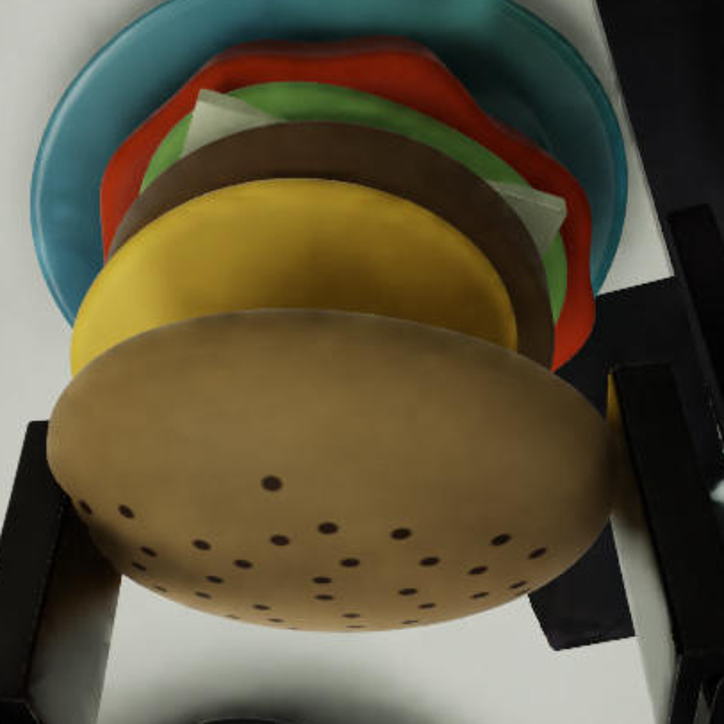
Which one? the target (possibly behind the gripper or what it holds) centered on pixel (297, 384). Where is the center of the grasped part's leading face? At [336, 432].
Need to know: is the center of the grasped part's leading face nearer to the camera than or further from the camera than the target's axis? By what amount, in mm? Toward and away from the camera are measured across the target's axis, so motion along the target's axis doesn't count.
nearer, 9.6 mm
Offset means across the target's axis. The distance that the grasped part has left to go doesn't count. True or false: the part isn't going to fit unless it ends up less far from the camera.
False
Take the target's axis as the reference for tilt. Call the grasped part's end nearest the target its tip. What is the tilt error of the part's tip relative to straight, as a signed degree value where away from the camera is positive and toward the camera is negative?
-20.7°
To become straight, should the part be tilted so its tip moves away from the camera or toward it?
It should be tilted so its tip moves away from the camera.
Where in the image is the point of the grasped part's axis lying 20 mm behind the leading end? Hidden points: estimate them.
[325, 587]
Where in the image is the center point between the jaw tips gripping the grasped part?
[355, 415]
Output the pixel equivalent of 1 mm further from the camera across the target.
5.2
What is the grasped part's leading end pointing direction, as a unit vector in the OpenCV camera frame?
[0.06, -0.85, 0.52]
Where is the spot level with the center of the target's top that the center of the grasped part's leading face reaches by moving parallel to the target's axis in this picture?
[345, 337]
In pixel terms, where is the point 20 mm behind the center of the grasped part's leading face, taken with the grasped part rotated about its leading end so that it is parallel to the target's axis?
[325, 556]
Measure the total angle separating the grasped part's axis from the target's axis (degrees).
20.7°
